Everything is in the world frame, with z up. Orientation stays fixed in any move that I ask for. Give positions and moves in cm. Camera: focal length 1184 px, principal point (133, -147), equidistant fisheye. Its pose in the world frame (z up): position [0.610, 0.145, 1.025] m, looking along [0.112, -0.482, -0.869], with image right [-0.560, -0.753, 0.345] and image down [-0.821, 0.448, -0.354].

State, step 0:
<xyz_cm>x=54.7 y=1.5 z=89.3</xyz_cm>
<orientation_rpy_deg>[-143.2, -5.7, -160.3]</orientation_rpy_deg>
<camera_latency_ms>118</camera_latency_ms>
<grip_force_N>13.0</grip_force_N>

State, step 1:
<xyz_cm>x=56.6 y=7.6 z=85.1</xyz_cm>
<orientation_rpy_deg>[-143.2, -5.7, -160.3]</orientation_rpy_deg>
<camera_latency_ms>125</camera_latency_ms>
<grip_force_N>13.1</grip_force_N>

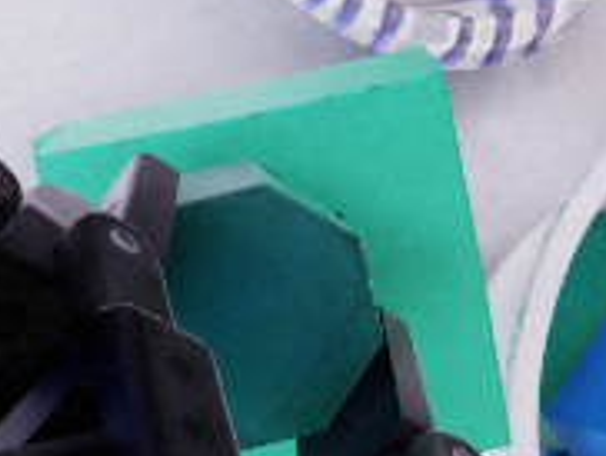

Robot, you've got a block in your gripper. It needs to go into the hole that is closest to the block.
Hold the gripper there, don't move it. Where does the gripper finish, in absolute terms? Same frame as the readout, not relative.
x=56.6 y=7.6 z=85.1
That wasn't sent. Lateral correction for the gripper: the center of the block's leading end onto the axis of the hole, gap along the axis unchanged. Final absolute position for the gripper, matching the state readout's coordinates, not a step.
x=56.2 y=7.6 z=85.1
